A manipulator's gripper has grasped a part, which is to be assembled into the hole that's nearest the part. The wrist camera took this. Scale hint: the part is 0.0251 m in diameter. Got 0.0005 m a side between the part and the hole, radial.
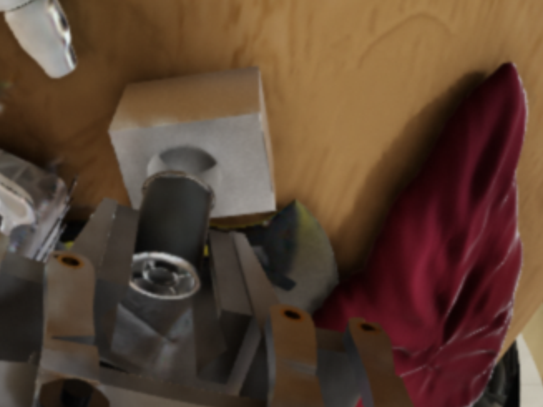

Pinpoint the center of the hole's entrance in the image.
[184, 176]
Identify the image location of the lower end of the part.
[178, 195]
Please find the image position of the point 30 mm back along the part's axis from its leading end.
[162, 269]
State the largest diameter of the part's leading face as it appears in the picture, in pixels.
75 px
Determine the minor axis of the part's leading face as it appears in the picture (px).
47 px
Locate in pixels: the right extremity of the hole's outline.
[221, 182]
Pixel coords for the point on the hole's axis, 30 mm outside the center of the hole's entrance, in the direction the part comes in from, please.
[174, 231]
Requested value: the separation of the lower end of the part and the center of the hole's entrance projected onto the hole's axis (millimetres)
10.8 mm
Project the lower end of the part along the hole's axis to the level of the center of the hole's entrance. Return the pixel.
[181, 177]
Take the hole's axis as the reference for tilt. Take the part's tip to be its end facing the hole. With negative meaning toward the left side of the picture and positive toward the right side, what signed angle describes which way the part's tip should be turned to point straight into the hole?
-2°
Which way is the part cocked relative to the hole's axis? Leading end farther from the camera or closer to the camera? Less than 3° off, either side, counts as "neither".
closer
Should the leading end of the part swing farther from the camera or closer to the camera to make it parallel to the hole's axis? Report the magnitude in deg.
farther, 13°
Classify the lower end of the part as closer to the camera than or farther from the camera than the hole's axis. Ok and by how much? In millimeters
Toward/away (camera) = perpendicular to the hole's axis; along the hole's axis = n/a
farther, 0.6 mm
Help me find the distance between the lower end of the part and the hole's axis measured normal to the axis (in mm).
1.0 mm
